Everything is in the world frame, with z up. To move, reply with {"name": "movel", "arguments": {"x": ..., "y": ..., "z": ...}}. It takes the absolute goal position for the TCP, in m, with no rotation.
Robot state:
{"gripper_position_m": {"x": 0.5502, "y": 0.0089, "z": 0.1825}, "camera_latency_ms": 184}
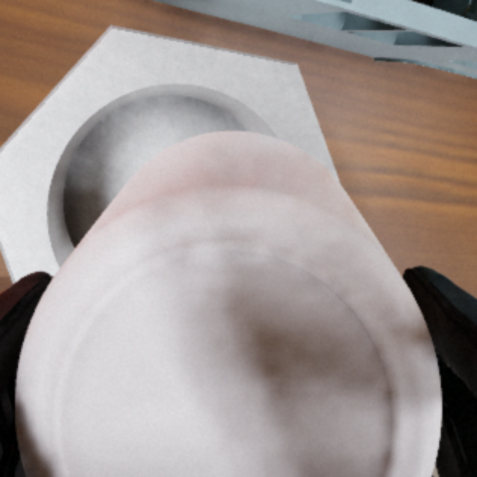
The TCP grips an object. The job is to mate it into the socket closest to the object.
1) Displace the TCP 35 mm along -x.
{"name": "movel", "arguments": {"x": 0.5152, "y": 0.0089, "z": 0.1825}}
